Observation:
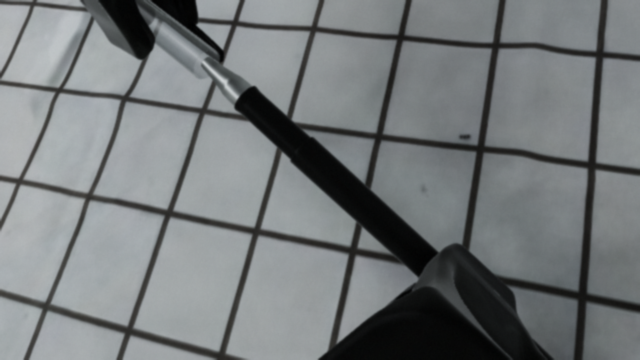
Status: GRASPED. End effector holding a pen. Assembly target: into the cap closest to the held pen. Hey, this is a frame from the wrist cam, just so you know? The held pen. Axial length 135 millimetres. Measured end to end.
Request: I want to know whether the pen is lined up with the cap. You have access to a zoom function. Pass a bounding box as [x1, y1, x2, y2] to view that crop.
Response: [130, 0, 300, 170]
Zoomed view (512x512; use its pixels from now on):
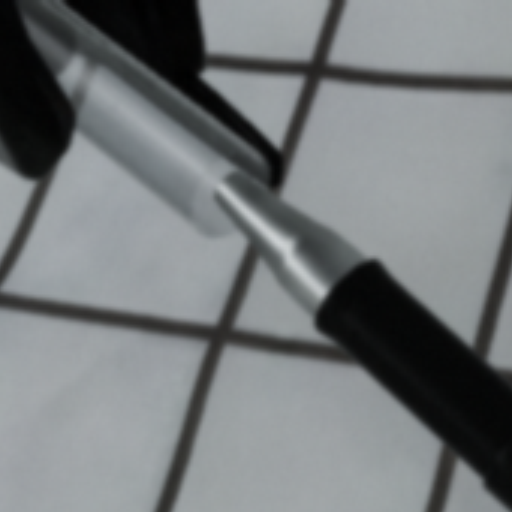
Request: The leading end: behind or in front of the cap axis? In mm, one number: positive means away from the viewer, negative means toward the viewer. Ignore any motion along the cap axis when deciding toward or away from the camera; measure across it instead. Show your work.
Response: Leading end at (225, 184), cap at (231, 194)
Gap along the axis ≈ 4.0 mm
Pushed straight in, it lands at (198, 163)
Its miss has a component of 44.8 px toward the viewer
Scale that way ≈ 7.32 px/mm
Offset = 44.8 / 7.32 = 6.1 mm
Answer: -6.1
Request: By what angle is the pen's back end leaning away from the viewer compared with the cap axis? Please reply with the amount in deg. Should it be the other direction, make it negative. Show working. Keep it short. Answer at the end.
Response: If it were straight, the pen would be seen about 49° from end-on
It's seen about 67° from end-on
Its back end leans 67 - 49 = 18° away from the viewer, so its leading end points toward the viewer
Answer: 18
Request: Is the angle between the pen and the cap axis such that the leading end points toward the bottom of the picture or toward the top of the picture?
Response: up
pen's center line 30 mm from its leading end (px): (462, 399)
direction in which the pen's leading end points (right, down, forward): [-0.74, -0.67, 0.06]
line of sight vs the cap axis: 49 degrees
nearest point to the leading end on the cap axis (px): (257, 215)
